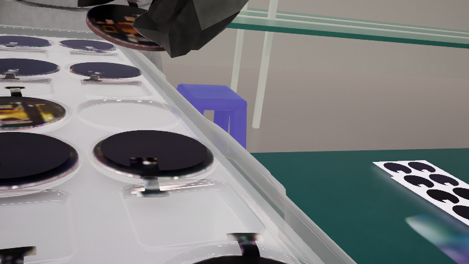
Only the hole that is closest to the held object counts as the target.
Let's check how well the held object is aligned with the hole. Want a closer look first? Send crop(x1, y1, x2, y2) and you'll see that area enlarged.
crop(40, 0, 260, 220)
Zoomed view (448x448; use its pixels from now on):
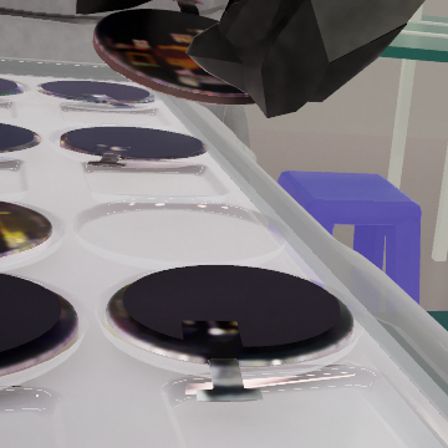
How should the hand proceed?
Swing the held object's upper end 7° left and 15° away from the camera, pivoting on its bottom. Shift the held object 1.38 cm toward the camera. Then guide it straight in.
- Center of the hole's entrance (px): (182, 226)
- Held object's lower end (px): (193, 60)
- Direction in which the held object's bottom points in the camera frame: [-0.29, 0.80, 0.52]
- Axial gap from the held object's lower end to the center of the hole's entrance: 3.69 cm
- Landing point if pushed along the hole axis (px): (185, 210)
